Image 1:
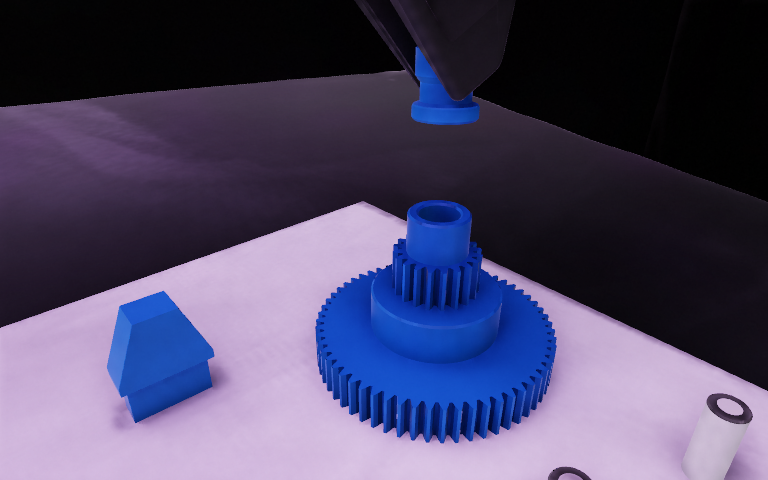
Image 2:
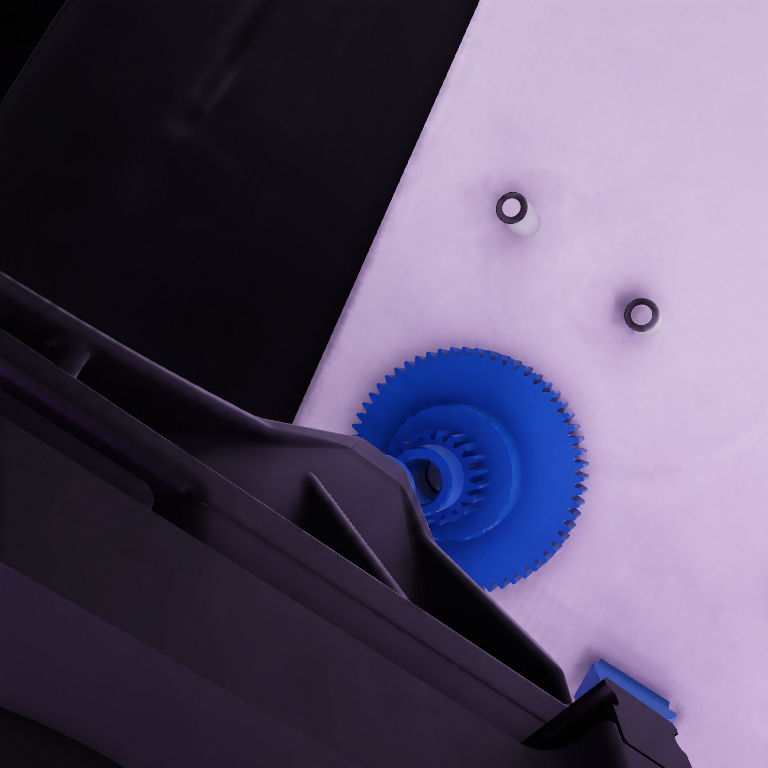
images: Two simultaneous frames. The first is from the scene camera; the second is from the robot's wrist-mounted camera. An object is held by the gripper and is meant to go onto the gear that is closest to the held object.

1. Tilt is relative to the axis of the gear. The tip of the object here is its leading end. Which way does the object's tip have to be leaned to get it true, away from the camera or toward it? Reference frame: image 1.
Away
